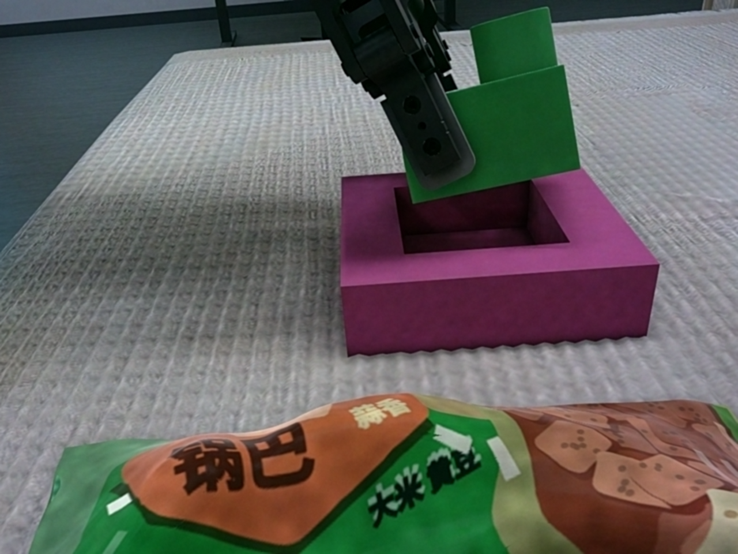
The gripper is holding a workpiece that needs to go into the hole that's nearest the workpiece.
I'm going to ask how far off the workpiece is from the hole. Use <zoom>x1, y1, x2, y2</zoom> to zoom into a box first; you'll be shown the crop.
<zoom>270, 0, 690, 420</zoom>
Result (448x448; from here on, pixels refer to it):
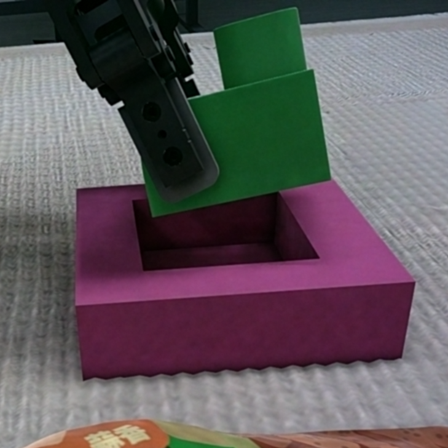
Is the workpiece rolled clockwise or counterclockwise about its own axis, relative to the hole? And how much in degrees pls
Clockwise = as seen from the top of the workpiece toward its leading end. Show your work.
Across its leading end, its midline runs from [162, 203] to [323, 169]
Matched to the hole, that would run from [162, 205] to [320, 167]
So it's rolled about 11° clockwise
Answer: Clockwise, 11°
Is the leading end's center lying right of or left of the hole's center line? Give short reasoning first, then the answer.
Leading end at [240, 186], hole at [217, 226]
Gap along the axis ≈ 16.9 mm
Pushed straight in, it lands at [239, 226]
Its miss has a component of 22.4 px right
Scale that way ≈ 2.51 px/mm
Offset = 22.4 / 2.51 = 8.9 mm
Answer: Right
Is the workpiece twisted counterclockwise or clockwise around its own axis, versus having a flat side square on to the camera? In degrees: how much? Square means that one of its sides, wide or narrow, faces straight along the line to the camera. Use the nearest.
Clockwise, 3°
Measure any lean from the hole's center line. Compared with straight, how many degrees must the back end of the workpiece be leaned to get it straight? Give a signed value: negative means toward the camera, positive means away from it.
-15°
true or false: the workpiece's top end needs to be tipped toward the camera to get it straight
true
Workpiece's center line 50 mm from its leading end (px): [215, 55]
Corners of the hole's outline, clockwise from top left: [131, 199], [278, 189], [320, 258], [143, 271]
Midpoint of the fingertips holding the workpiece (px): [199, 175]
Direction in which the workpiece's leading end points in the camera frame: [0.23, 0.94, 0.24]
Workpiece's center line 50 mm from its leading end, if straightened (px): [245, 55]
